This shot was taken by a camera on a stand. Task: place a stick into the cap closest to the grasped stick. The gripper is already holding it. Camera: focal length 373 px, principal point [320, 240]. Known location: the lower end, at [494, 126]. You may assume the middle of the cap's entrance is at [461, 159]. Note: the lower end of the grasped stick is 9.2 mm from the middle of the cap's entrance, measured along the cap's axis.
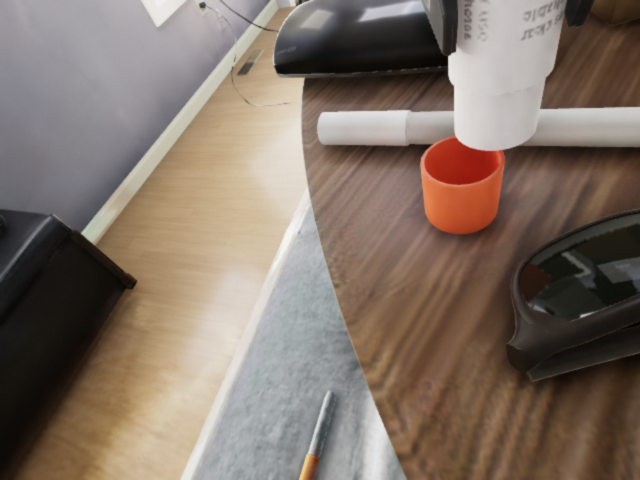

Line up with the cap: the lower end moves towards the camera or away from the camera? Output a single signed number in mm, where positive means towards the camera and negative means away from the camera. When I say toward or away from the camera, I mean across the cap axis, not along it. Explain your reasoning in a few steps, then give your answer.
Lower end at [494, 126], cap at [461, 159]
Gap along the axis ≈ 9.2 mm
Pushed straight in, it lands at [491, 149]
Its miss has a component of 8.9 px away from the camera
Scale that way ≈ 1.99 px/mm
Offset = 8.9 / 1.99 = 4.5 mm
So: +4.5
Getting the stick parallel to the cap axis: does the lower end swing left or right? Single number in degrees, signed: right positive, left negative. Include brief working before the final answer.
Lower end at [494, 126]
30 mm back along its center line: [502, 28]
If it were straight, that would be at [503, 29]
The difference has a component of 1.3 px left
At about 4.37 px/mm, that's 1.3 / 4.37 = 0.3 mm
Its upper end leans asin(0.3 / 30) = 1° that way, so its lower end points right
So: -1
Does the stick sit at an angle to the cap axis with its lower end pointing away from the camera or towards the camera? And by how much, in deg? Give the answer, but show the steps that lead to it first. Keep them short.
Lower end at [494, 126]
30 mm back along its center line: [502, 28]
If it were straight, that would be at [503, 29]
The difference has a component of 1.3 px away from the camera
At about 1.88 px/mm, that's 1.3 / 1.88 = 0.7 mm
Its upper end leans asin(0.7 / 30) = 1° that way, so its lower end points towards the camera
So: Towards, 1°
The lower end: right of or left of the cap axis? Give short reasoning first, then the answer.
Lower end at [494, 126], cap at [461, 159]
Gap along the axis ≈ 9.2 mm
Pushed straight in, it lands at [491, 149]
Its miss has a component of 30.2 px right
Scale that way ≈ 3.22 px/mm
Offset = 30.2 / 3.22 = 9.4 mm
So: Right
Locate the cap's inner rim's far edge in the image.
[463, 136]
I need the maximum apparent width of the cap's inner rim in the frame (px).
77 px
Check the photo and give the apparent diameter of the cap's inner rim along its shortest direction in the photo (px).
47 px
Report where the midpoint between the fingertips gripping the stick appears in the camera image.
[520, 20]
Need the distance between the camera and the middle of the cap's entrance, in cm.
13.7 cm
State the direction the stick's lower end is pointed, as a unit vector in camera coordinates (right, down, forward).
[0.27, 0.63, 0.73]
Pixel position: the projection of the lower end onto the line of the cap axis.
[461, 137]
